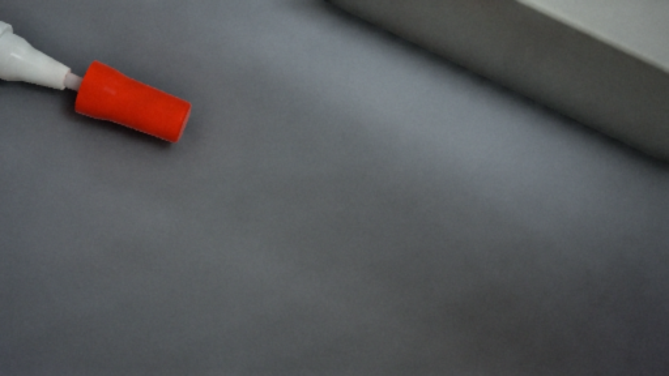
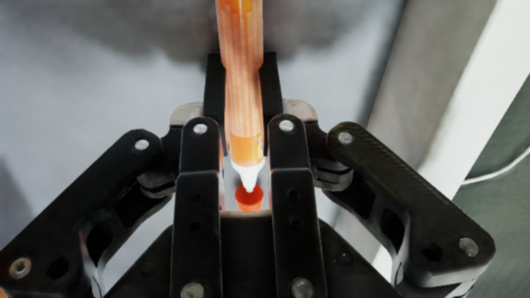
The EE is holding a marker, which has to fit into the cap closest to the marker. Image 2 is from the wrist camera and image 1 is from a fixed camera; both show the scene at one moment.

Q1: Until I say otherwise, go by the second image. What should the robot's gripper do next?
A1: It's lined up and straight, so push it straight in.
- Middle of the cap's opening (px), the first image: (85, 86)
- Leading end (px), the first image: (84, 86)
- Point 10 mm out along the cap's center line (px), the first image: (49, 72)
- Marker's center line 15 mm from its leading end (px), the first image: (30, 65)
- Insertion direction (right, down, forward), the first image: [0.93, 0.35, 0.06]
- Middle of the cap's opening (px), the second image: (249, 194)
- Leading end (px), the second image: (249, 190)
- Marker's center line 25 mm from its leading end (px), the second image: (247, 158)
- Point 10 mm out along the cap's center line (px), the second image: (248, 182)
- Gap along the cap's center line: 1 mm
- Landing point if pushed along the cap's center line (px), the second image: (249, 191)
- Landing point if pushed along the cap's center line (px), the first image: (87, 87)
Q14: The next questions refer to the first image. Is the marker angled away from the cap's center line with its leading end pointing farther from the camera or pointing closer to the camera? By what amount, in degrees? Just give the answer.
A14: 0°
